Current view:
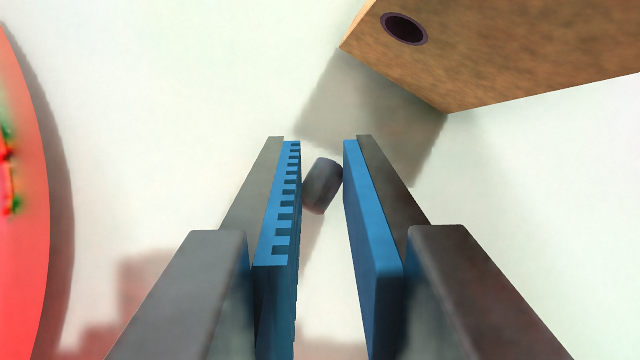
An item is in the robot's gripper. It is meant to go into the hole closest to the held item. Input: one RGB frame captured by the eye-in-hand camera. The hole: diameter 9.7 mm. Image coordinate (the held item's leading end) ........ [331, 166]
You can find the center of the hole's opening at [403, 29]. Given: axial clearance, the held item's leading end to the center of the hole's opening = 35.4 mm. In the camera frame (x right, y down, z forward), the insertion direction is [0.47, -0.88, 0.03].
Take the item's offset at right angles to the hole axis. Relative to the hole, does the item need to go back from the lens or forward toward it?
Forward toward the lens, 6.2 mm.

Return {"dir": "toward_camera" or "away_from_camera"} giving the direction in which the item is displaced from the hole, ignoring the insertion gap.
{"dir": "away_from_camera"}

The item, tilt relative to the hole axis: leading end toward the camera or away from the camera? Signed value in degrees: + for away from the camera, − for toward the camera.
21

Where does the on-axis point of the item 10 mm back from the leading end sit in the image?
[312, 199]

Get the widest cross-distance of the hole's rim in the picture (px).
42 px

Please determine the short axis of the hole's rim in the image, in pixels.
21 px

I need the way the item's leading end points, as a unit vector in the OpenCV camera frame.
[0.46, -0.80, 0.39]

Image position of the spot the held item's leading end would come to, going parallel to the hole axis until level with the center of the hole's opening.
[398, 40]

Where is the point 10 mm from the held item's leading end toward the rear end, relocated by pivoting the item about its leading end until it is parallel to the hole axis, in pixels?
[312, 202]

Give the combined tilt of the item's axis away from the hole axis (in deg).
21°
